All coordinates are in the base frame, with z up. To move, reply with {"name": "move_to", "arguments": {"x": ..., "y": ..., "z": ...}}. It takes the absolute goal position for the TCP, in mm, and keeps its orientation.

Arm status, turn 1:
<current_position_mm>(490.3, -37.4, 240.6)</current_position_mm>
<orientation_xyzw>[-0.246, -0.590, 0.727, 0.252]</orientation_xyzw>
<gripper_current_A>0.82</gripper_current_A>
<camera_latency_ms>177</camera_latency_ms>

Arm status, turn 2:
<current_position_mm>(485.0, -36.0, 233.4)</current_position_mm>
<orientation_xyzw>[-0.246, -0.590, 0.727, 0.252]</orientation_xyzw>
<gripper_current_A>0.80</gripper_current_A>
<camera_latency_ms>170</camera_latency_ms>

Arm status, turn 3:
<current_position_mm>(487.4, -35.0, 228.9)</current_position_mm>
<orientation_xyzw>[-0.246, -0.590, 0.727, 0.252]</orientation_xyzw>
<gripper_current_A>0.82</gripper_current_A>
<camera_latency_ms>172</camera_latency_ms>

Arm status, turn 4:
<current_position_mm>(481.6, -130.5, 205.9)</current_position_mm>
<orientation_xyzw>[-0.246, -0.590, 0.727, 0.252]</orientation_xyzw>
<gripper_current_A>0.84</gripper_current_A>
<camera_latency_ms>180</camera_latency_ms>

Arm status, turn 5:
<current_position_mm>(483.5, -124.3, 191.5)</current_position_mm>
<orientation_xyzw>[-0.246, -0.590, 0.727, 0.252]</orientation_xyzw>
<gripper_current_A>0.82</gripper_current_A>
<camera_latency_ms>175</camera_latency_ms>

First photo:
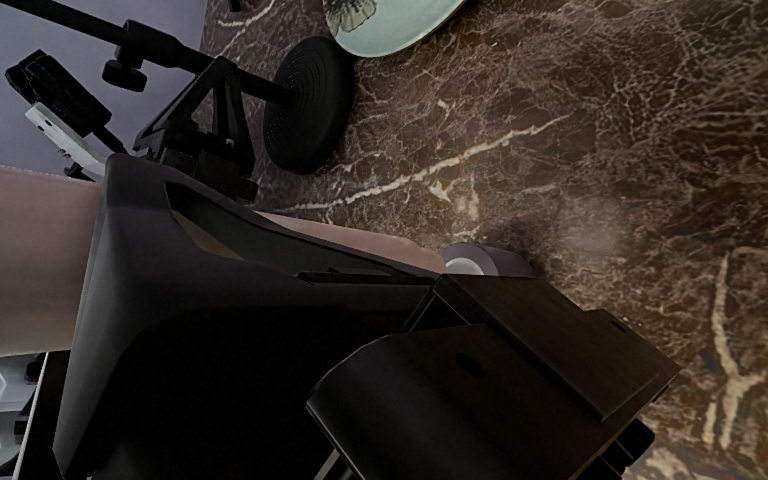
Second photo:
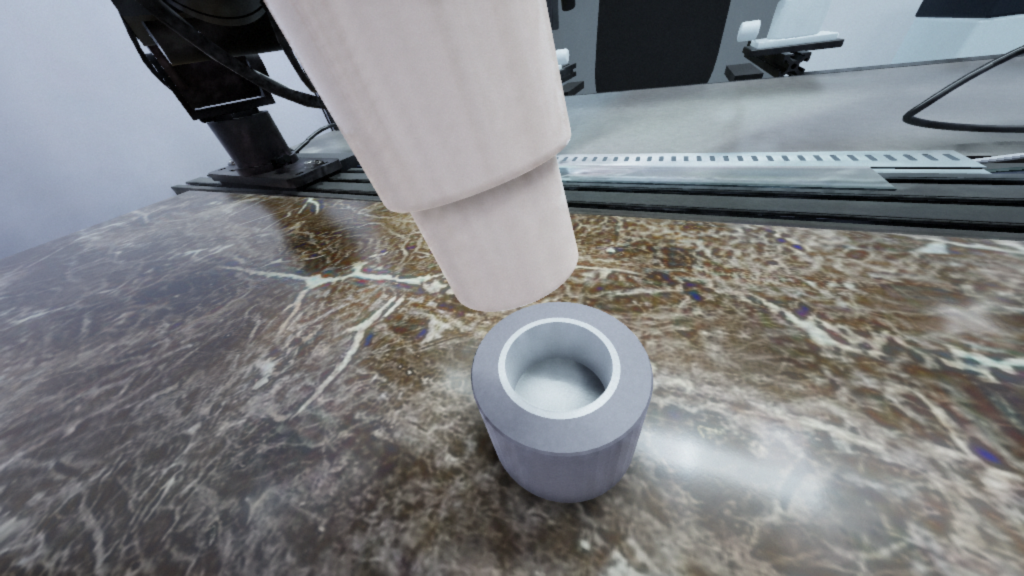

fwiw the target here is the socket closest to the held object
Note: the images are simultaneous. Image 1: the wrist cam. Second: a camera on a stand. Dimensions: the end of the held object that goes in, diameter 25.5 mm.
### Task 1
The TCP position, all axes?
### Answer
(483.5, -124.3, 191.5)

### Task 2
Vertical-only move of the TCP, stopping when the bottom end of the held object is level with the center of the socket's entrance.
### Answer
{"name": "move_to", "arguments": {"x": 483.5, "y": -124.3, "z": 159.0}}

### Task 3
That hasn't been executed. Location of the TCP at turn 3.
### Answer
(487.4, -35.0, 228.9)

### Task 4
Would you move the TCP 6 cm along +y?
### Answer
{"name": "move_to", "arguments": {"x": 483.5, "y": -64.3, "z": 191.5}}
